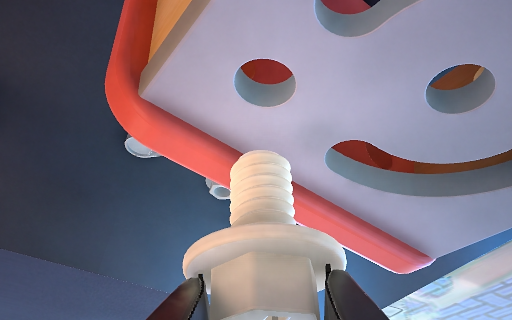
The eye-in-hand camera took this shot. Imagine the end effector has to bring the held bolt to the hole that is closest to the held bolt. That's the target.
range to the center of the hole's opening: 11.5 cm
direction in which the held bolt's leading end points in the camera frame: [-0.03, -0.80, 0.60]
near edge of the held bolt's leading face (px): (264, 146)
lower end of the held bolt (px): (261, 163)

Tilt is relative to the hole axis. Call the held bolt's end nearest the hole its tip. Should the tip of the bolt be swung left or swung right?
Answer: It should be swung right.

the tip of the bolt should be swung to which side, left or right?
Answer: right

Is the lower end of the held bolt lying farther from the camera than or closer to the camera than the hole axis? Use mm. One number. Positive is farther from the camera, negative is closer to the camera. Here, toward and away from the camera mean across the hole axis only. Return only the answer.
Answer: 8

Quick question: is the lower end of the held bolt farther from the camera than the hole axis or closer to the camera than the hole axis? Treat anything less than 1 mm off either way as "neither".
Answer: farther
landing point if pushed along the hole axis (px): (267, 109)
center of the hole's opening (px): (264, 84)

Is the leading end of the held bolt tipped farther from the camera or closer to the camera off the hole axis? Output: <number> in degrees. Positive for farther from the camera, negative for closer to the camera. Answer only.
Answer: -3

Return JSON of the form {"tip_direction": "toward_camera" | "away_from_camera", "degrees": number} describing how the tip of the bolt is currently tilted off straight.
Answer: {"tip_direction": "toward_camera", "degrees": 3}

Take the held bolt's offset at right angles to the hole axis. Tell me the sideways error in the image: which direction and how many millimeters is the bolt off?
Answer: Right, 2 mm

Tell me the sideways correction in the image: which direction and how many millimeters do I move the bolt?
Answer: Left, 2 mm
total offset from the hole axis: 9 mm
